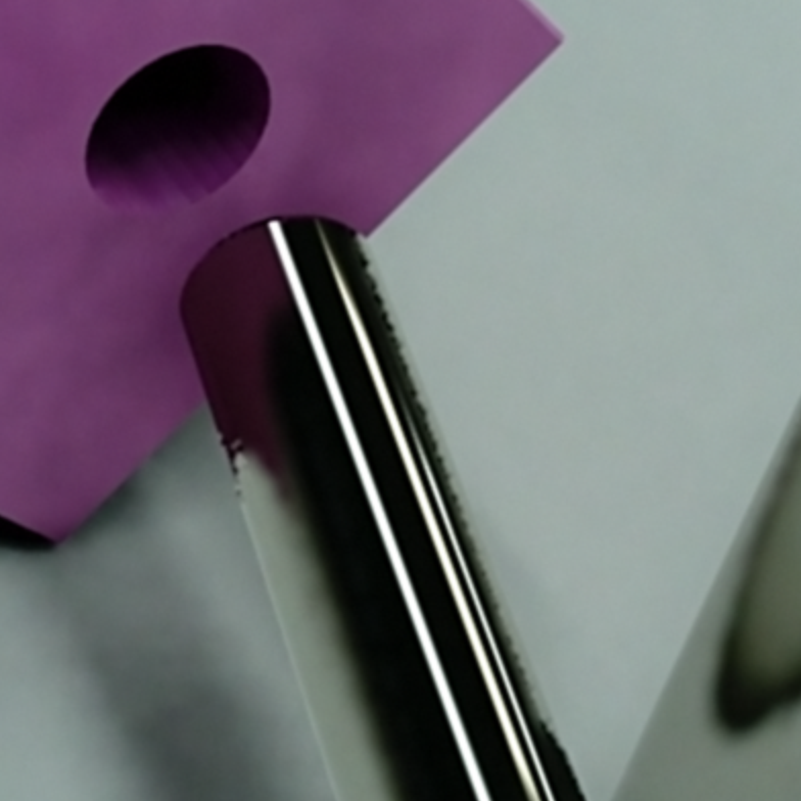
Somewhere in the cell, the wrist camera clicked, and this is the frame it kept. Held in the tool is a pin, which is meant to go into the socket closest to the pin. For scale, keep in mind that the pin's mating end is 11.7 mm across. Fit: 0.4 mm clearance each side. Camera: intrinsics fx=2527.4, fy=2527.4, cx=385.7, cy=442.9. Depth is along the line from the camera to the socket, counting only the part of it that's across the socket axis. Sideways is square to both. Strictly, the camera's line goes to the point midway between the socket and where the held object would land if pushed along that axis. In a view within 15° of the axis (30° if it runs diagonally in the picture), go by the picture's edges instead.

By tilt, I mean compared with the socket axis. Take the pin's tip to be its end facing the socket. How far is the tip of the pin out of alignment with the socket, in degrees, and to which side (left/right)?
14 degrees, right
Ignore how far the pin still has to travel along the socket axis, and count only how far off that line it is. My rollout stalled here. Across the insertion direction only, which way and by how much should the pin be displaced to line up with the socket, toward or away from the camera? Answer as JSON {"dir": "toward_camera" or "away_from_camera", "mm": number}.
{"dir": "toward_camera", "mm": 2.3}
